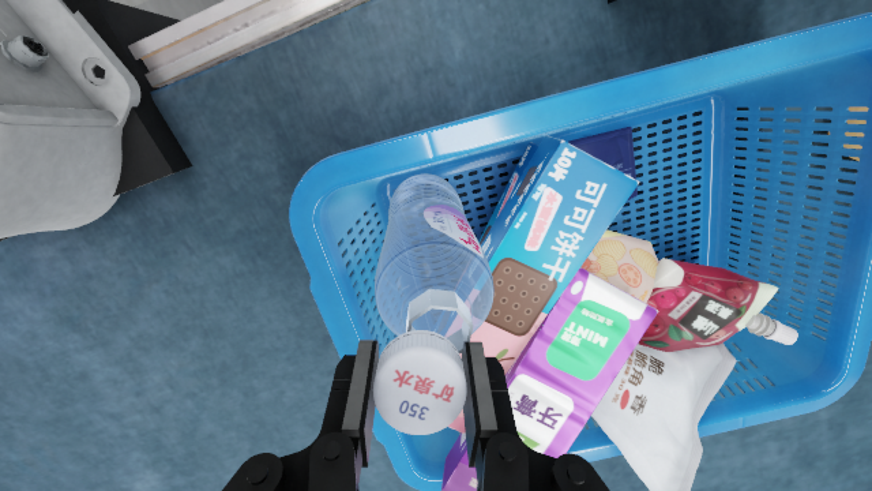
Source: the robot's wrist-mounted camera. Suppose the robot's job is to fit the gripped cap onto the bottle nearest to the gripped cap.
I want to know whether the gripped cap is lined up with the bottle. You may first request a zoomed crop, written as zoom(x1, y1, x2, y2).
zoom(340, 280, 510, 450)
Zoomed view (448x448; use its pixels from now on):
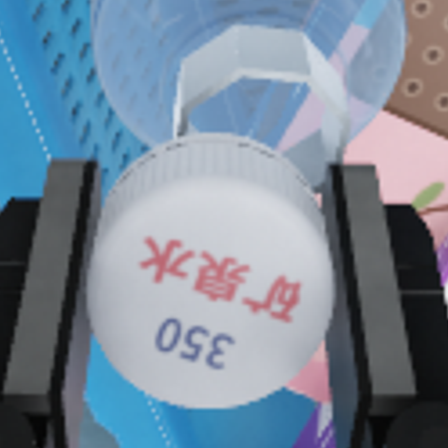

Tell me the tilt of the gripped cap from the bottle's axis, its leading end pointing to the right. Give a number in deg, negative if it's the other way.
0

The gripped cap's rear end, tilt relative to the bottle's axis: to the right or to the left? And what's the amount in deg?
0°
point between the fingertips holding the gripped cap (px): (211, 234)
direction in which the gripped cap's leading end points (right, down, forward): [-0.04, -0.12, 0.99]
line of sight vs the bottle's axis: 36°
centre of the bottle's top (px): (261, 144)
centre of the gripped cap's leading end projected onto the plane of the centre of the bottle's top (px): (210, 201)

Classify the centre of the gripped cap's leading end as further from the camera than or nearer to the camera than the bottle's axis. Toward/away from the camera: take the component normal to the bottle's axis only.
further
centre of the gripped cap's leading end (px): (211, 240)

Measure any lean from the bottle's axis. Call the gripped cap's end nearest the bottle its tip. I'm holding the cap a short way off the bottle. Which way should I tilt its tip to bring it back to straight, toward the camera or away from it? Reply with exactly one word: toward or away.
toward
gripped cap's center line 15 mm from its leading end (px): (211, 291)
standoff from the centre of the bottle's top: 8.7 mm
